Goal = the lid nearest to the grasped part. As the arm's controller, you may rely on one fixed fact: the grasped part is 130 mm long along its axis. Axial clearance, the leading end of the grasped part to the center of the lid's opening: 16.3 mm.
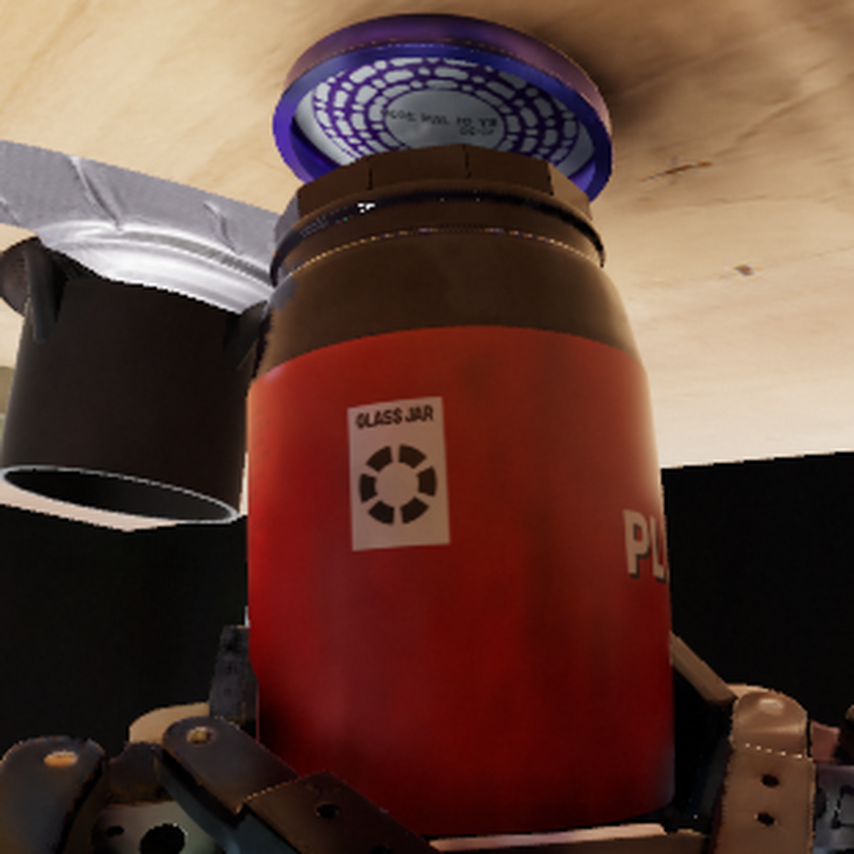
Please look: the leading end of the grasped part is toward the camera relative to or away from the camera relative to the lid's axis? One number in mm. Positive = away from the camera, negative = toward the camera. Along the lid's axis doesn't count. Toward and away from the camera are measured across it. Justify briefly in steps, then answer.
Leading end at [433, 225], lid at [441, 153]
Gap along the axis ≈ 16.3 mm
Pushed straight in, it lands at [439, 155]
Its miss has a component of 2.1 px away from the camera
Scale that way ≈ 2.73 px/mm
Offset = 2.1 / 2.73 = 0.8 mm
Answer: 0.8
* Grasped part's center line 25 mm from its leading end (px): [444, 346]
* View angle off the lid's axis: 56 degrees
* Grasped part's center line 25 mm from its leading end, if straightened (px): [420, 344]
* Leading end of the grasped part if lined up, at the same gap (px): [435, 223]
